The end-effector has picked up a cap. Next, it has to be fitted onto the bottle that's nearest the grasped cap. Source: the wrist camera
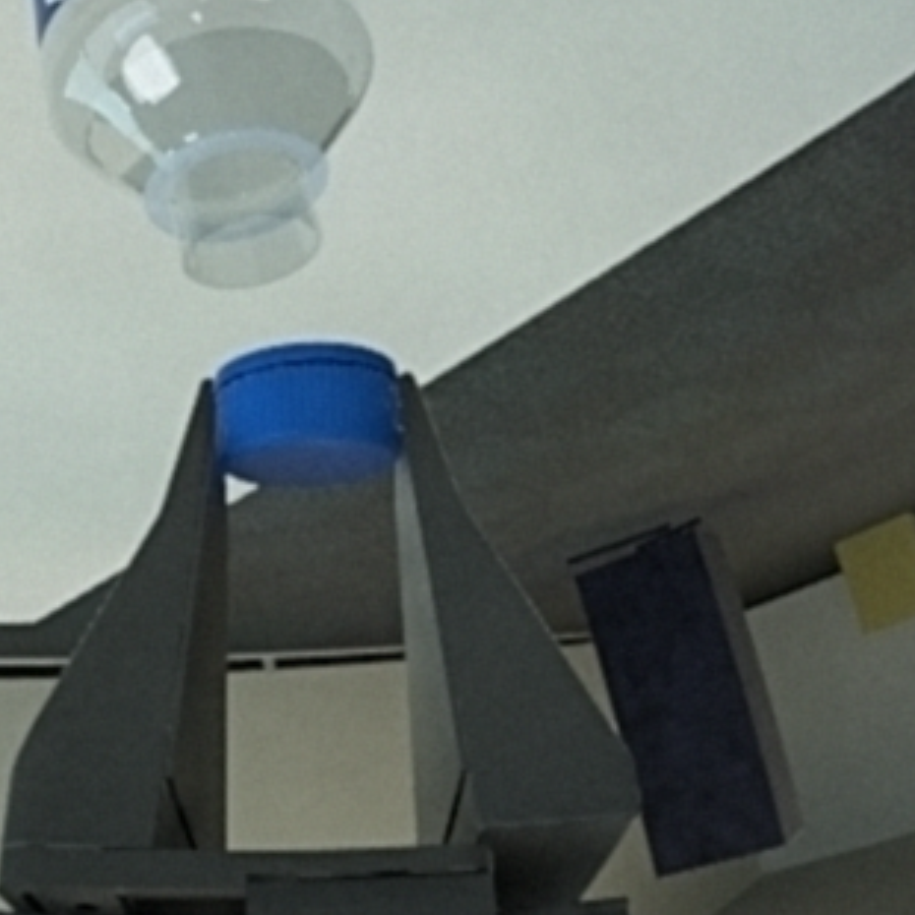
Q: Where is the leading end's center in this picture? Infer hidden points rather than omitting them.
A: [305, 376]
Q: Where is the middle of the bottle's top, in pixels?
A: [252, 251]
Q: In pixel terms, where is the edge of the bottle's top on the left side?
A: [181, 269]
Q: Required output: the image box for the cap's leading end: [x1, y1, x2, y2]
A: [213, 340, 396, 407]
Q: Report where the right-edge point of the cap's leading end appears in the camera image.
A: [397, 368]
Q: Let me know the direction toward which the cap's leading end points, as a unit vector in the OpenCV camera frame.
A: [-0.05, -0.94, 0.33]
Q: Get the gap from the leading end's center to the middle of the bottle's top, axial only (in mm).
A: 20
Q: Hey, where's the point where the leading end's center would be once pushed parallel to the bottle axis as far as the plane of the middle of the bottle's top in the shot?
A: [279, 273]
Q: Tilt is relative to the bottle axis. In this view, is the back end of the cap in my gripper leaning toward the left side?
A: Yes
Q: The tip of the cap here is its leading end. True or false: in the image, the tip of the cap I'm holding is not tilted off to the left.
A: True
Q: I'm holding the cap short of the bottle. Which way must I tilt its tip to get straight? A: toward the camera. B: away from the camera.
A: B
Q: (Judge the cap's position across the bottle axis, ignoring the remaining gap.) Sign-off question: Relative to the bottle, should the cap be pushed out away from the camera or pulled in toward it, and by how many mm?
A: In toward the camera, 9 mm
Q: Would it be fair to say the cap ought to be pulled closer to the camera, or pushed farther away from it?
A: pulled
